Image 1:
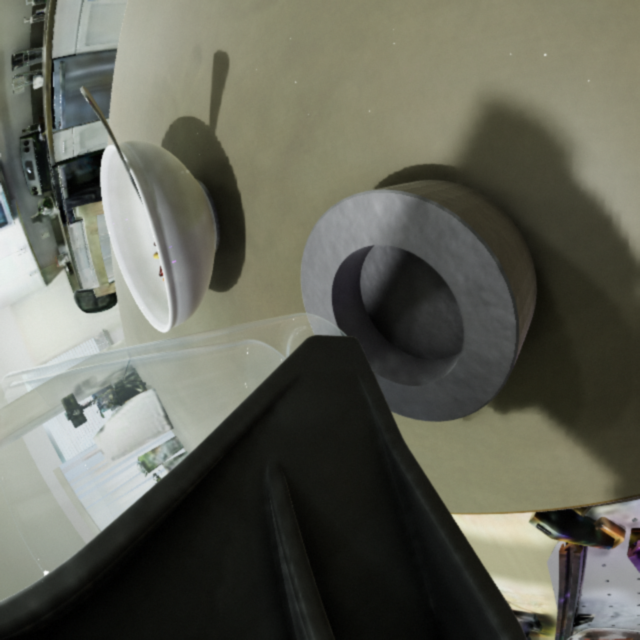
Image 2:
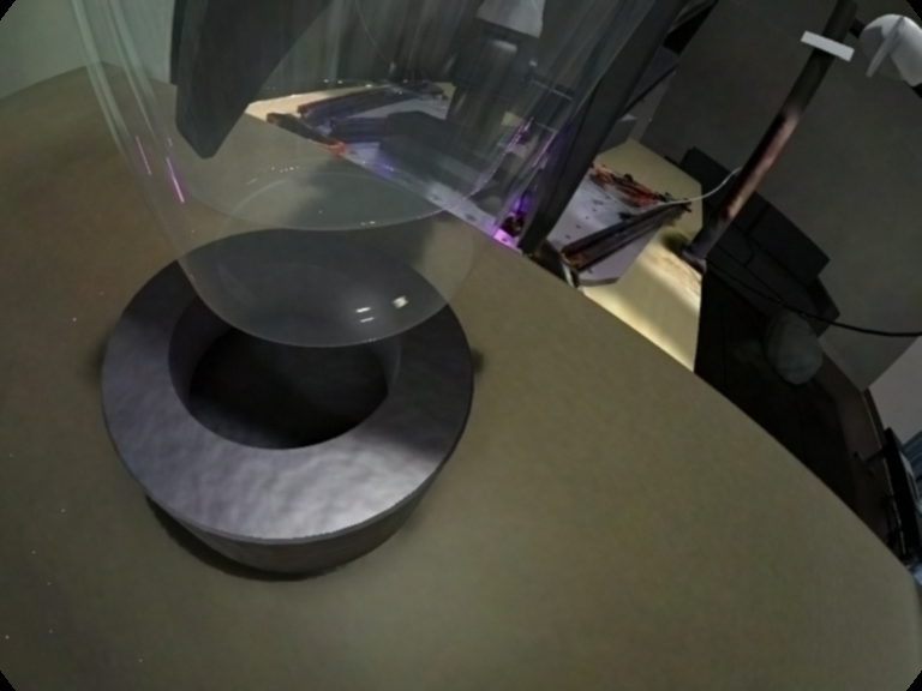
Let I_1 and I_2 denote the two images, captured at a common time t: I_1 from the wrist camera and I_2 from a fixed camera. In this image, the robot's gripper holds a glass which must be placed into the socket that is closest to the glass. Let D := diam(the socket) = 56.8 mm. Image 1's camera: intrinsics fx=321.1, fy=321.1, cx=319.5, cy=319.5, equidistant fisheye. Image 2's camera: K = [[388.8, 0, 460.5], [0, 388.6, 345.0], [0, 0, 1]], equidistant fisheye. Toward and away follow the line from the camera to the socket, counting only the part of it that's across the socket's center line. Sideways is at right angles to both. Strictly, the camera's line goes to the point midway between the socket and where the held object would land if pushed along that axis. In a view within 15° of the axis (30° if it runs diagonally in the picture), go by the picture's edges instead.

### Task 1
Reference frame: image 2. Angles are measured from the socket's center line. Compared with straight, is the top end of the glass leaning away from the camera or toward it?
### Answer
Toward
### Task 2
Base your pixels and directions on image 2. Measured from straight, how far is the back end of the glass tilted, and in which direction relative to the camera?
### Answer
5°, toward the camera
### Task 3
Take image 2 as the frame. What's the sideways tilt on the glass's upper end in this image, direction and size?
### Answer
Left, 5°
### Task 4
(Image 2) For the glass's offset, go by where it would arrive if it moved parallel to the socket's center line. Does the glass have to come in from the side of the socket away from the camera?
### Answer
No
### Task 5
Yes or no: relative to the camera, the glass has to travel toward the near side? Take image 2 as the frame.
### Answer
No
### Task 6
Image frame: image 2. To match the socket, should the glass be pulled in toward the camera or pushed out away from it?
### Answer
Pushed out
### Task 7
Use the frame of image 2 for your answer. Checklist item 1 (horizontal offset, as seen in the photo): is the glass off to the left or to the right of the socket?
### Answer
Right
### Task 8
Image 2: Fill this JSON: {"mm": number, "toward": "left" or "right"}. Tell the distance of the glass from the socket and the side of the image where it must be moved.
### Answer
{"mm": 9, "toward": "left"}
